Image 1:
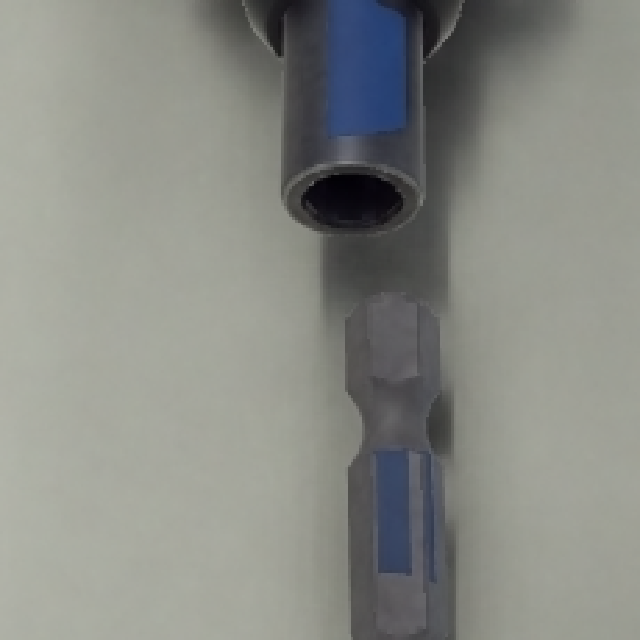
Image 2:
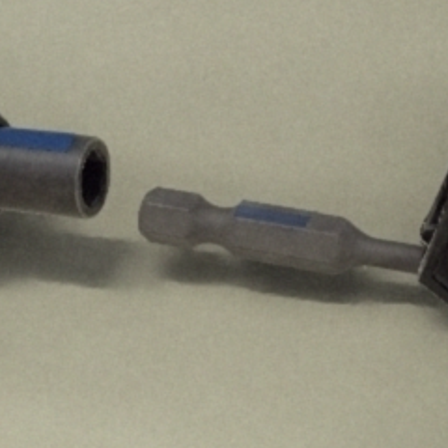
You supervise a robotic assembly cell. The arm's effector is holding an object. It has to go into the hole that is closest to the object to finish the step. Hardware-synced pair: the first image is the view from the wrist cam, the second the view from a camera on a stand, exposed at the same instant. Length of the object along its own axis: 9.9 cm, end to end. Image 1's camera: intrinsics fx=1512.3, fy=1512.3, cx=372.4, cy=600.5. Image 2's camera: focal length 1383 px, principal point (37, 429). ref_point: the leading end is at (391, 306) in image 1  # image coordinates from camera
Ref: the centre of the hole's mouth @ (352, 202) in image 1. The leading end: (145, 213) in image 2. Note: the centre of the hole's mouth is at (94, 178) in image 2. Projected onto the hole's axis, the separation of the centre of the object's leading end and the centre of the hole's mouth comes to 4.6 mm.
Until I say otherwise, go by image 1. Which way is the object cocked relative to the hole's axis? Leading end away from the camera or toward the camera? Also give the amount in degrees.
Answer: Toward, 4°
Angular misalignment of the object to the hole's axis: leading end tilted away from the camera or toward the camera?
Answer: Toward
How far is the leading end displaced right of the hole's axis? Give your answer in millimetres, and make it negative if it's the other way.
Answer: 2.8
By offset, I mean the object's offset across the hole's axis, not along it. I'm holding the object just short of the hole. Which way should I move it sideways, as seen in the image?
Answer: Left.
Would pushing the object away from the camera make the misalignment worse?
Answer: Yes
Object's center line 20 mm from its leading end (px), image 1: (397, 564)
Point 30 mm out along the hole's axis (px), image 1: (351, 603)
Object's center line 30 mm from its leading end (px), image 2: (378, 252)
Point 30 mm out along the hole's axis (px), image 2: (328, 204)
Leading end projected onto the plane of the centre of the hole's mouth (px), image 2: (112, 209)
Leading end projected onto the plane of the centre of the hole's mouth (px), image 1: (391, 251)
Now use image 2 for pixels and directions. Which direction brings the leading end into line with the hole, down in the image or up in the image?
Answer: Up
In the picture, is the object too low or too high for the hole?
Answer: It's too low in the picture.
